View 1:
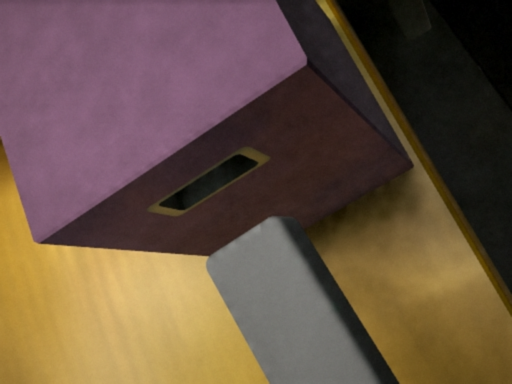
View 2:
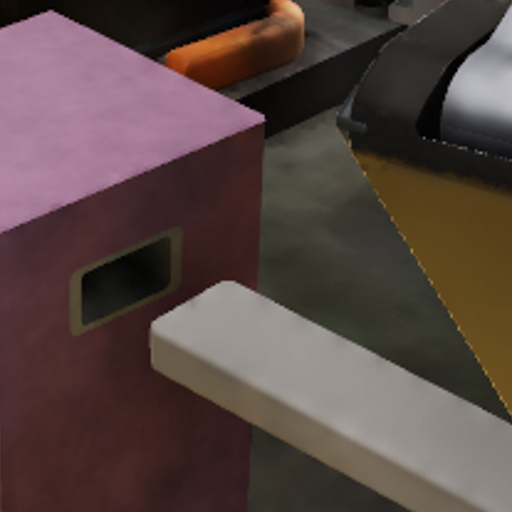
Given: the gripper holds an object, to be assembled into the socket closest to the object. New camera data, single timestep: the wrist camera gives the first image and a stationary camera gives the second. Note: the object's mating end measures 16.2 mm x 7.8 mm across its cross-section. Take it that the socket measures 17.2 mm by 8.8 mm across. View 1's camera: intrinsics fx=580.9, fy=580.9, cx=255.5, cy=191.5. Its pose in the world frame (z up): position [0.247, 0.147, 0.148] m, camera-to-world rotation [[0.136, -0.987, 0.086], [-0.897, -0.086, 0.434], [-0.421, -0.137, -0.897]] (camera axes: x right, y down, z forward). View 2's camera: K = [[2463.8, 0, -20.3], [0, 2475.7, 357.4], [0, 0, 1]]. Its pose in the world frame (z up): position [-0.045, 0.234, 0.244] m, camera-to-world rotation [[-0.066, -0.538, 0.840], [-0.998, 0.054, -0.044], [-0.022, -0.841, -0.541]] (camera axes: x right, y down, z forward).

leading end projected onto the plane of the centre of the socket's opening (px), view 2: (133, 291)
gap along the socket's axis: 10.4 mm
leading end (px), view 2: (182, 320)
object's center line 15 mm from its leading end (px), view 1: (290, 313)
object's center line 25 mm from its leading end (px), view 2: (320, 394)
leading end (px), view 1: (245, 235)
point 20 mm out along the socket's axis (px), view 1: (256, 290)
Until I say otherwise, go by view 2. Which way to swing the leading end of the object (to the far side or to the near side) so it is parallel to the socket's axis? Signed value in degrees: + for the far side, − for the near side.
+5
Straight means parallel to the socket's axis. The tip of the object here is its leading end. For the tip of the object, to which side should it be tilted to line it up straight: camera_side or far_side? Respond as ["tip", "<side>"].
["tip", "far_side"]
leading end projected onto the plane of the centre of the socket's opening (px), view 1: (221, 182)
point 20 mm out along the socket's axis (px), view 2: (223, 337)
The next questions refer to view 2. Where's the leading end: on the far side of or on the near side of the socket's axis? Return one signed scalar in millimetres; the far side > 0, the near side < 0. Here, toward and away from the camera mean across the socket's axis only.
+2.4
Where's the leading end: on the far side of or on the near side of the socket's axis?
far side
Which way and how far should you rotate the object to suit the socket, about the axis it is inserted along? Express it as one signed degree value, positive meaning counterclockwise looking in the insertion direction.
-5°
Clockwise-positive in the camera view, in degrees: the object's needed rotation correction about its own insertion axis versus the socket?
5°
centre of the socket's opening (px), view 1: (209, 183)
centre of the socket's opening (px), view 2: (126, 280)
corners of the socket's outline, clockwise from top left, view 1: (156, 205), (238, 153), (260, 163), (183, 211)
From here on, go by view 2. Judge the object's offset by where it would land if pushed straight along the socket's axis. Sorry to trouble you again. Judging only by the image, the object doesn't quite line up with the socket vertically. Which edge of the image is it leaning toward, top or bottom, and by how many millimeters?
Bottom, 0.8 mm
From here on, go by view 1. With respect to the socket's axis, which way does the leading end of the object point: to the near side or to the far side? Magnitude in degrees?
0°
